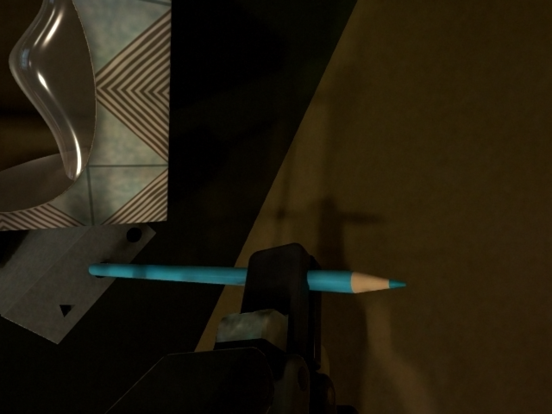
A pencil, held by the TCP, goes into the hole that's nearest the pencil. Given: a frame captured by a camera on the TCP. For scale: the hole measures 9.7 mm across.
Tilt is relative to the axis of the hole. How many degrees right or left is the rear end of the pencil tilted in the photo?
12° right.
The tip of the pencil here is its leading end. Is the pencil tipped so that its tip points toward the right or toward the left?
Its tip points toward the left.
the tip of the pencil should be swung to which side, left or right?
right
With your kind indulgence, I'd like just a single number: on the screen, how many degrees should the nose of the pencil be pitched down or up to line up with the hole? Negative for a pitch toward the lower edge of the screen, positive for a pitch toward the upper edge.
+11°
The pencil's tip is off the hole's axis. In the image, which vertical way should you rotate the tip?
Up
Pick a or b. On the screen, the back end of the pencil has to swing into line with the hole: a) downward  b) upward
a
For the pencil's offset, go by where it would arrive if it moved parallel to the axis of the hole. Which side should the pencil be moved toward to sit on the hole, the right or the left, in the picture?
right
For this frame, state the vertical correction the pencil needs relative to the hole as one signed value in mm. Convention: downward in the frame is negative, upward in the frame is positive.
-3 mm
